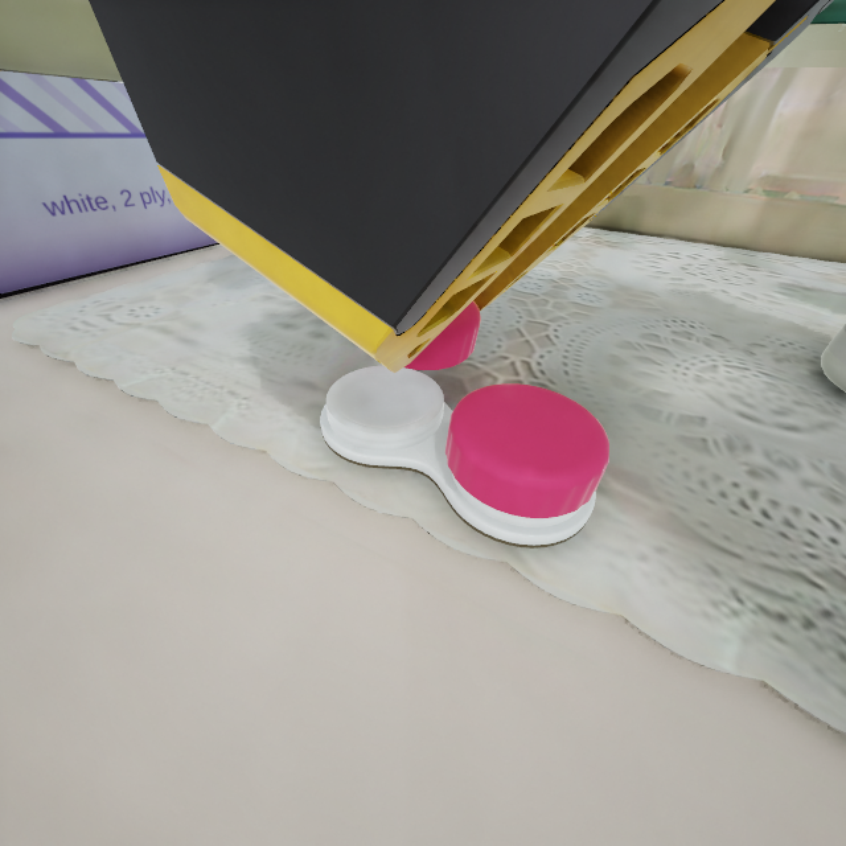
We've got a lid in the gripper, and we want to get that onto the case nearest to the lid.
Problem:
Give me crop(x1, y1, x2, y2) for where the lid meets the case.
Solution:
crop(280, 250, 530, 500)
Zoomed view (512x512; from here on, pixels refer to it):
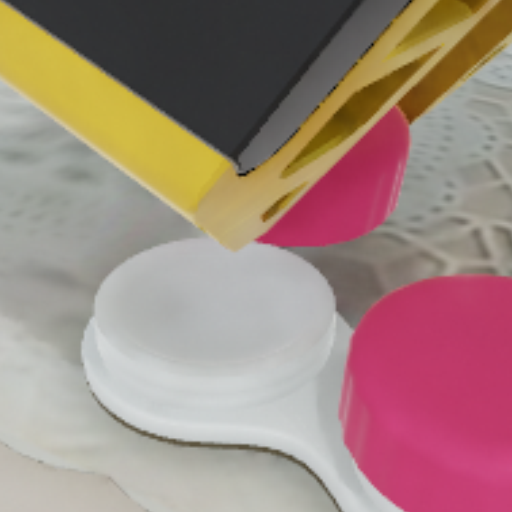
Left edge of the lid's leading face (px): [151, 160]
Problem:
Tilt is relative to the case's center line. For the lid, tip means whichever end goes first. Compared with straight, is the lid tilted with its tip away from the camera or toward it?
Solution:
It's tilted with its tip away from the camera.
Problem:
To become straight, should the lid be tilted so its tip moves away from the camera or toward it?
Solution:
It should be tilted so its tip moves toward the camera.
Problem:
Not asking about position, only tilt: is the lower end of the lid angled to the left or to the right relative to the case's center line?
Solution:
Left
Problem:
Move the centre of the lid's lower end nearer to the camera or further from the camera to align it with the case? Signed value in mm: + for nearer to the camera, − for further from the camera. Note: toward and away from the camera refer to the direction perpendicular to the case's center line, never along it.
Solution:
12.4
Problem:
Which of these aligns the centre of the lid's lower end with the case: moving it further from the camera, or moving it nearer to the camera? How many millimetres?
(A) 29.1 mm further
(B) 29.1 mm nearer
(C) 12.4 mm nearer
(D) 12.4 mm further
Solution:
C
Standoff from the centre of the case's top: 8.6 mm
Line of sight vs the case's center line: 55°
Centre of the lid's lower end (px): [277, 173]
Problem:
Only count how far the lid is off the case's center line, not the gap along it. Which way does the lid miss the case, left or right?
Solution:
right
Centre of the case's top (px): [215, 296]
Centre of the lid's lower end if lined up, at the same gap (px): [214, 226]
